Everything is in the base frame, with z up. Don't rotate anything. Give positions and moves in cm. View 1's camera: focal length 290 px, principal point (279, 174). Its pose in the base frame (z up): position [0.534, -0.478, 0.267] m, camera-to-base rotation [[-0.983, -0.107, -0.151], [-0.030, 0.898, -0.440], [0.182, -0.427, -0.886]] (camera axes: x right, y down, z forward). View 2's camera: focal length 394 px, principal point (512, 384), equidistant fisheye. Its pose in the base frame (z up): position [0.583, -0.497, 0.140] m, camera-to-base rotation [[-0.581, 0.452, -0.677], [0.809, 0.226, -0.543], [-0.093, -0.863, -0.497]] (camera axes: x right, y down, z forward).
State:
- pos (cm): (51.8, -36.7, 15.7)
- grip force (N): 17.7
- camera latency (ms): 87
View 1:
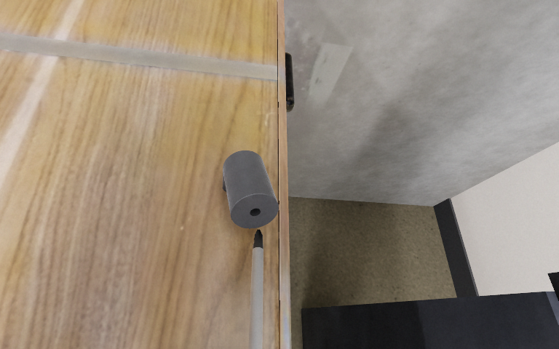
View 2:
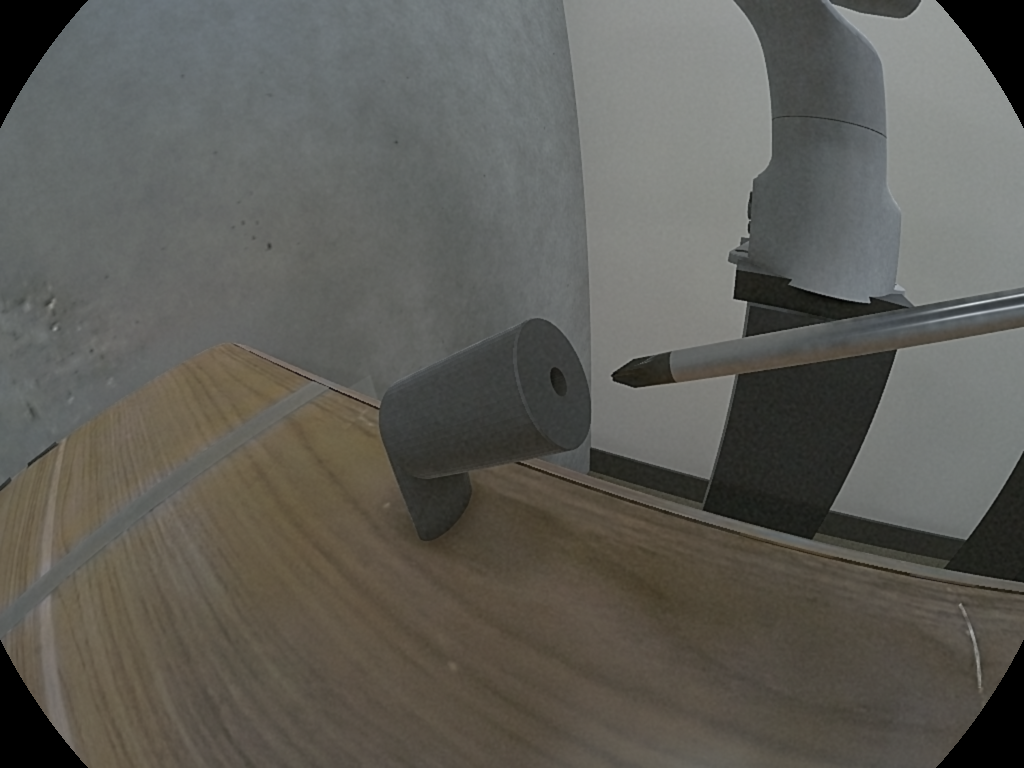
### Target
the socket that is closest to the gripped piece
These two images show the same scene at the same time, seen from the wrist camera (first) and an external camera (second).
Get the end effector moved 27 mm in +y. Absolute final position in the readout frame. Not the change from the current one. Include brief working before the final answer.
Now at (51.8, -36.7, 15.7)
Move by (0.0, 2.7, 0.0)
x: 51.8 + 0.0 = 51.8
y: -36.7 + 2.7 = -34.0
z: 15.7 + 0.0 = 15.7
So: (51.8, -34.0, 15.7)
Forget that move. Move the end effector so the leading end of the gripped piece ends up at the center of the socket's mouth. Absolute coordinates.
(52.0, -37.9, 15.4)
